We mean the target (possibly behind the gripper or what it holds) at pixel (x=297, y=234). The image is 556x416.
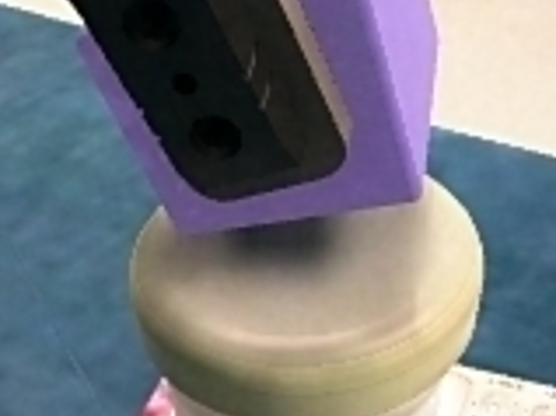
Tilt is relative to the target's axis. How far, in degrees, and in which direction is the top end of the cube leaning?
15.3° to the left
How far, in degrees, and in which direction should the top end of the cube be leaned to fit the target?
15.3° to the right
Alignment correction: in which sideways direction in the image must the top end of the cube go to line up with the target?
Right
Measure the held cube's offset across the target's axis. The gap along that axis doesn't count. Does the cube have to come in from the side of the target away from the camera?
Yes
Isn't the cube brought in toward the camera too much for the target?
No
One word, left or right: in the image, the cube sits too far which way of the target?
right
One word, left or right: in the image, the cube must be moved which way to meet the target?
left
